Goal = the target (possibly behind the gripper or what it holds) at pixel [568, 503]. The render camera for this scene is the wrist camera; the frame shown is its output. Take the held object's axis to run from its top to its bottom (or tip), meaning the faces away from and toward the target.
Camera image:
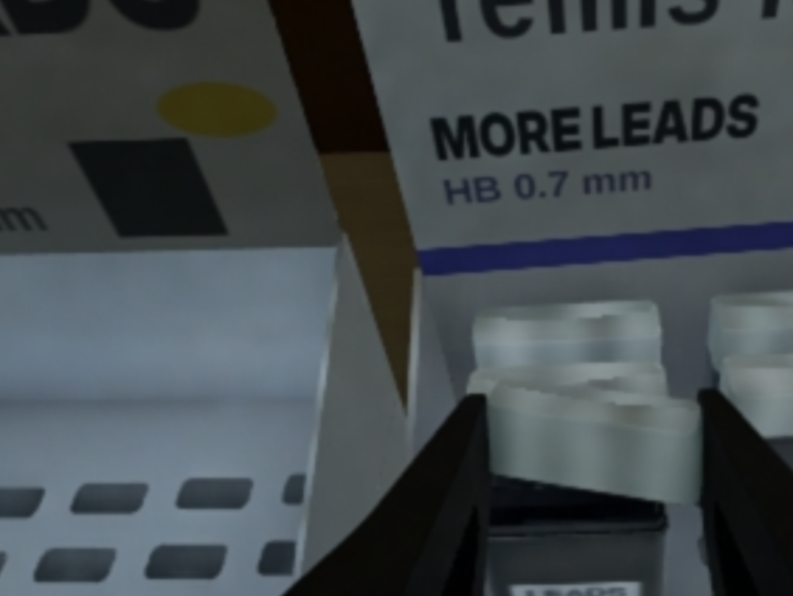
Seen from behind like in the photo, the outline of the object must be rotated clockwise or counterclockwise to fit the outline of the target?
counterclockwise
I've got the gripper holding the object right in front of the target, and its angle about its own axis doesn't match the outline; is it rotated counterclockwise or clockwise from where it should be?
It's rotated 15° clockwise from where it should be.
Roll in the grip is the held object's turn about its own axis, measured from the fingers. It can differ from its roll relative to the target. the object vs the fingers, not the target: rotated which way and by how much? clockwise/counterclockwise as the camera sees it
clockwise, 15°
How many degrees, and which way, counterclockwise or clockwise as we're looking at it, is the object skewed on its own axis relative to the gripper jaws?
15 degrees clockwise
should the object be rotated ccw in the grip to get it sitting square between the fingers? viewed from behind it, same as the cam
yes
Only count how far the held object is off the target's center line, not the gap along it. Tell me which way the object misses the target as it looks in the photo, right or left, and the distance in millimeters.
Right, 4.3 millimeters
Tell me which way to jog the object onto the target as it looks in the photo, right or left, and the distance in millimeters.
Left, 4.3 millimeters
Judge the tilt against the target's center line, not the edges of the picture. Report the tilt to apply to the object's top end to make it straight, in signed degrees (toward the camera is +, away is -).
+23°
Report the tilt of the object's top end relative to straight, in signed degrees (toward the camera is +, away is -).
-23°
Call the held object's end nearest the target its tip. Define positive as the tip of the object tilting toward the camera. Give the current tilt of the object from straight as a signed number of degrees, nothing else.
23
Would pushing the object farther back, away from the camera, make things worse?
No
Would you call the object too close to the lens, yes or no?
Yes
